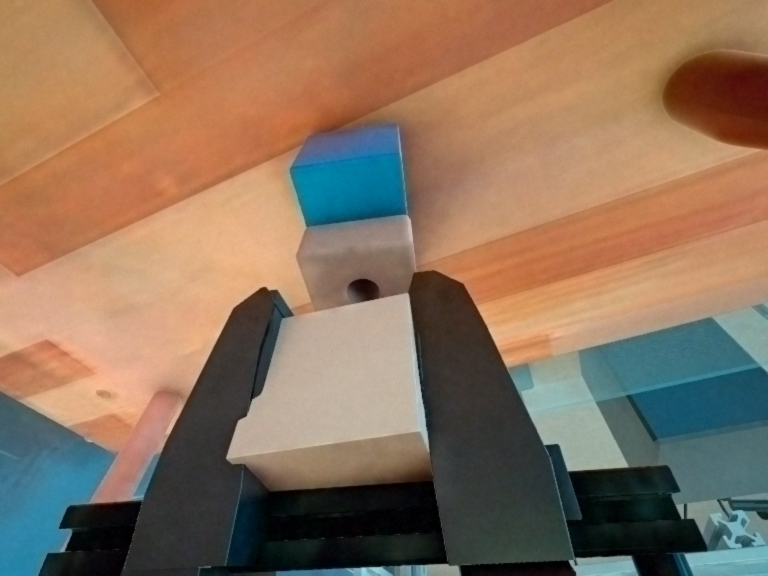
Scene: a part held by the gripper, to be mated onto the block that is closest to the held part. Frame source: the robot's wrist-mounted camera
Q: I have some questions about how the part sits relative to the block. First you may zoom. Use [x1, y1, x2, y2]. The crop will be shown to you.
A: [110, 160, 480, 530]
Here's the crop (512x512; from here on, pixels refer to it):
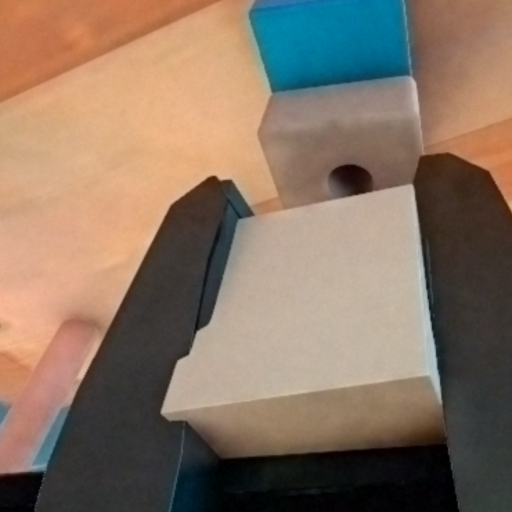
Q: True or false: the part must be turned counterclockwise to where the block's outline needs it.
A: False
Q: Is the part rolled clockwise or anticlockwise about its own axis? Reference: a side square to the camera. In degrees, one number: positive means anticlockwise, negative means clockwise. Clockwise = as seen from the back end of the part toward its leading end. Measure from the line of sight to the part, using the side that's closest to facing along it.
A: +20
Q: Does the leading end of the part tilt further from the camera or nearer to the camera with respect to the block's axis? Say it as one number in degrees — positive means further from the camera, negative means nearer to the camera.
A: -1
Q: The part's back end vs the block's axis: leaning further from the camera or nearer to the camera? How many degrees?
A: further, 1°
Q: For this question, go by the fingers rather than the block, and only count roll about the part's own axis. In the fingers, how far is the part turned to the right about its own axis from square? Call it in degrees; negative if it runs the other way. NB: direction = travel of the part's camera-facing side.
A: -6
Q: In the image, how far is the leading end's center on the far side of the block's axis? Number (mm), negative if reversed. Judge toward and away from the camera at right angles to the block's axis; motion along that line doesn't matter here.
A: +0.2
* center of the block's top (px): (349, 182)
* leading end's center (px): (343, 264)
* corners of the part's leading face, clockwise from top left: (221, 222), (412, 183), (447, 301), (290, 326)
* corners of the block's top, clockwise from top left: (252, 129), (419, 109), (432, 228), (292, 242)
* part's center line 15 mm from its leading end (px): (338, 347)
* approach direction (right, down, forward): [0.01, -0.63, 0.78]
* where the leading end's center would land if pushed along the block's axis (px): (349, 183)
